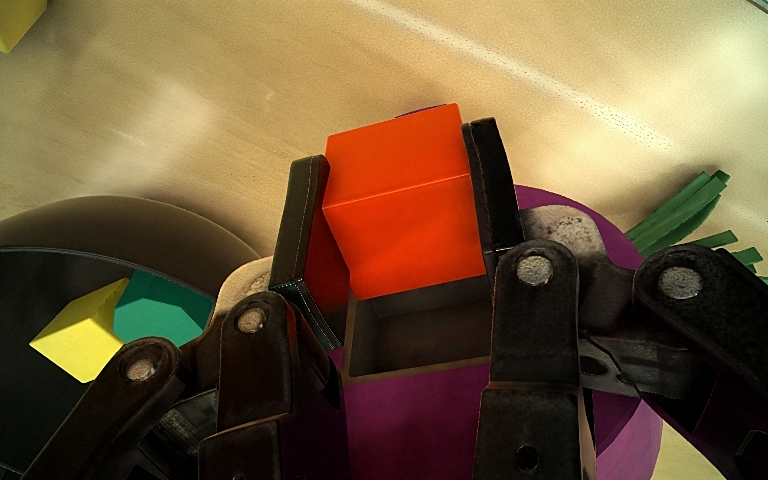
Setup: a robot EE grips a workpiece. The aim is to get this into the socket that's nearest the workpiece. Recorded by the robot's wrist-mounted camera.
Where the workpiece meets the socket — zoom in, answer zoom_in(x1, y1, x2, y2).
zoom_in(270, 100, 650, 480)
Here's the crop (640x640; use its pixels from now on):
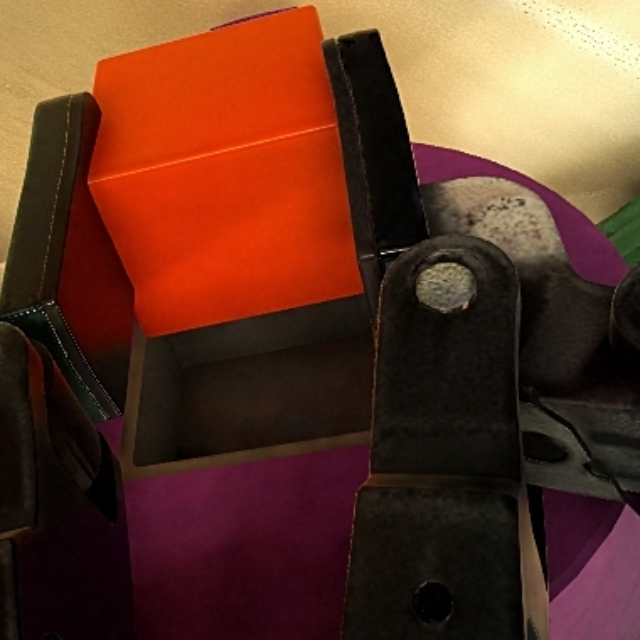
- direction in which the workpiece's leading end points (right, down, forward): [0.28, 0.75, 0.60]
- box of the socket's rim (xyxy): [131, 256, 385, 468]
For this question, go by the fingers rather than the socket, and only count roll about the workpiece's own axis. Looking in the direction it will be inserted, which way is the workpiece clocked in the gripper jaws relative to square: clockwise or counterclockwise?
Counterclockwise
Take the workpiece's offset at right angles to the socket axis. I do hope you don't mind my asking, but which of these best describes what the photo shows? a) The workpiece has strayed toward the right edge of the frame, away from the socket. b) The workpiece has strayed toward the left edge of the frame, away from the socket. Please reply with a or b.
a
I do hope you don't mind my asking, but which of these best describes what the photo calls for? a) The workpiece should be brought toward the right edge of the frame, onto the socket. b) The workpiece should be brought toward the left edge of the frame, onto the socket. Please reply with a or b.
b
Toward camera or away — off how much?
10.6 mm away from the camera.
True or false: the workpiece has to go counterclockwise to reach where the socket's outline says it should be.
False.
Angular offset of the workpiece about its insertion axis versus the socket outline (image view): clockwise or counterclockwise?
counterclockwise
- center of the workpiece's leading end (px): [255, 244]
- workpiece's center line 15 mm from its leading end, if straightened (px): [226, 163]
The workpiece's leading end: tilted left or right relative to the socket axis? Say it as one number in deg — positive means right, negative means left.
-1
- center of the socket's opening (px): [254, 355]
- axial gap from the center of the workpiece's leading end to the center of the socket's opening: 10.8 mm
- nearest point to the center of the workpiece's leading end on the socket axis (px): [234, 302]
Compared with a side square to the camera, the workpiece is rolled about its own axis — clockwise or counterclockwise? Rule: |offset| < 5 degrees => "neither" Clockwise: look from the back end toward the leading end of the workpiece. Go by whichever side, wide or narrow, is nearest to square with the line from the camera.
clockwise
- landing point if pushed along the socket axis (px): [273, 296]
